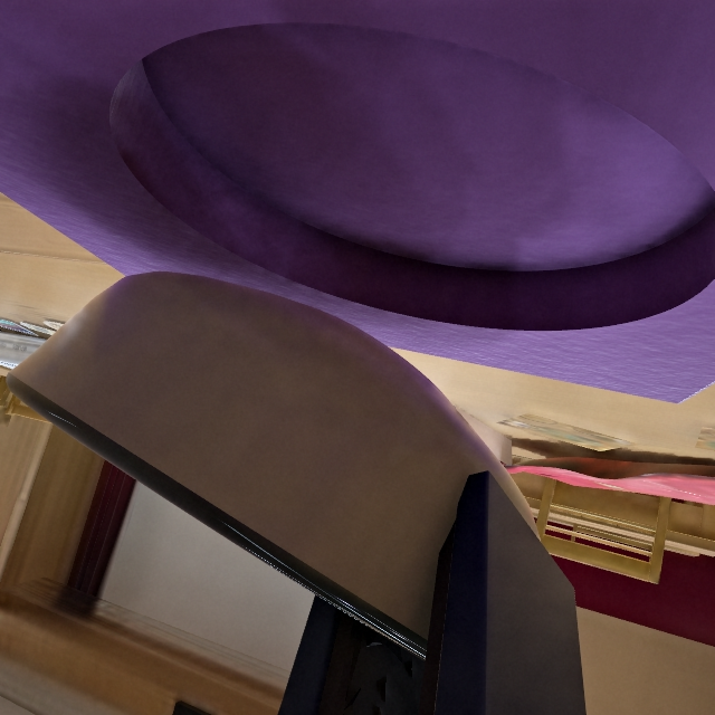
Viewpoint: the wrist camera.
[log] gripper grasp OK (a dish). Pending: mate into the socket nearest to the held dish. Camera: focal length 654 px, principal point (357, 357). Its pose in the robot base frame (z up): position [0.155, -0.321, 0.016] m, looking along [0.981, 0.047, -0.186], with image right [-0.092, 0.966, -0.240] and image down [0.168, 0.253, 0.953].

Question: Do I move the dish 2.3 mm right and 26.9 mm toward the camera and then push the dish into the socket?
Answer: No. Tilt the dish's rear end 17° right and 7° away from the camera, pivoting on its leading end. Then make that move, and push it straight in.
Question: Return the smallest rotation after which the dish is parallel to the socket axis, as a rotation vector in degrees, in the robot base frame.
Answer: [-18, 6, 0]
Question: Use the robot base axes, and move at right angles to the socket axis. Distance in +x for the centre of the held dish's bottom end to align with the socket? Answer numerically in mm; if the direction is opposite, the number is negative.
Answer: -27.0
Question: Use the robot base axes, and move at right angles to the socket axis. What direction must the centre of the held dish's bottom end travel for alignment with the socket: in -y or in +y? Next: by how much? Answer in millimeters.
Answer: +y, 0.7 mm
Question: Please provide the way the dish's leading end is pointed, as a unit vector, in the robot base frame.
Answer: [0.10, 0.31, -0.95]
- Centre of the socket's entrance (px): (403, 235)
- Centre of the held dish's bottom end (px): (354, 372)
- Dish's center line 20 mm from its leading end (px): (295, 466)
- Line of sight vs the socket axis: 68°
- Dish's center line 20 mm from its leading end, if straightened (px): (327, 480)
